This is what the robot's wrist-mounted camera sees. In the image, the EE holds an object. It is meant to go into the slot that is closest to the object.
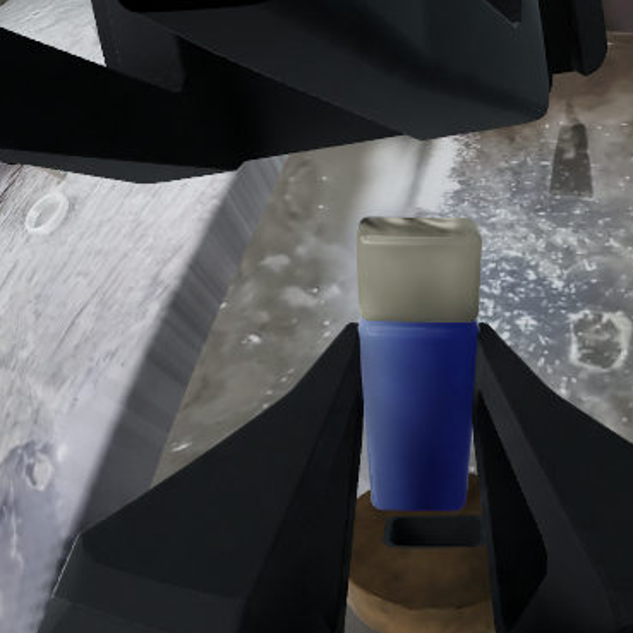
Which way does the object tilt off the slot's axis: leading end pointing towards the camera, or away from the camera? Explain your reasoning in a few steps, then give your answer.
Leading end at (418, 499)
50 mm back along its center line: (421, 354)
If it were straight, that would be at (403, 337)
The difference has a component of 15.4 px towards the camera
At about 1.99 px/mm, that's 15.4 / 1.99 = 7.7 mm
Its rear end leans asin(7.7 / 50) = 9° that way, so its leading end points away from the camera
=> Away
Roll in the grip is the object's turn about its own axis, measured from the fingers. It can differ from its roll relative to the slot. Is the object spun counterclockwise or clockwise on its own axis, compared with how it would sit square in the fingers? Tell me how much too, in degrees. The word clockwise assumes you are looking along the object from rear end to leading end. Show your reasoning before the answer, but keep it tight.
Across its leading end, its midline runs from (373, 498) to (463, 499)
Square in the fingers, that would run from (373, 499) to (463, 498)
So it's rolled about 2° clockwise
=> Clockwise, 2°
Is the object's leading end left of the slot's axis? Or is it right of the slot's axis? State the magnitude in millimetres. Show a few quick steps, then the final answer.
Leading end at (418, 499), slot at (436, 531)
Gap along the axis ≈ 12.5 mm
Pushed straight in, it lands at (421, 530)
Its miss has a component of 14.5 px left
Scale that way ≈ 3.7 px/mm
Offset = 14.5 / 3.7 = 3.9 mm
=> Left, 3.9 mm
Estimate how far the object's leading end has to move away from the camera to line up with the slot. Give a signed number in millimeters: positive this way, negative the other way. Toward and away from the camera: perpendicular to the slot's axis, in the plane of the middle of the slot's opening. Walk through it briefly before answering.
Leading end at (418, 499), slot at (436, 531)
Gap along the axis ≈ 12.5 mm
Pushed straight in, it lands at (421, 530)
Its miss has a component of 2.5 px away from the camera
Scale that way ≈ 2.44 px/mm
Offset = 2.5 / 2.44 = 1.0 mm
=> -1.0
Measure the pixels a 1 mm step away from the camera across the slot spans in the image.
2.4
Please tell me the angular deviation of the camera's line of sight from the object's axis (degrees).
38°
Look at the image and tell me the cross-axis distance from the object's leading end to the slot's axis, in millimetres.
4.1 mm
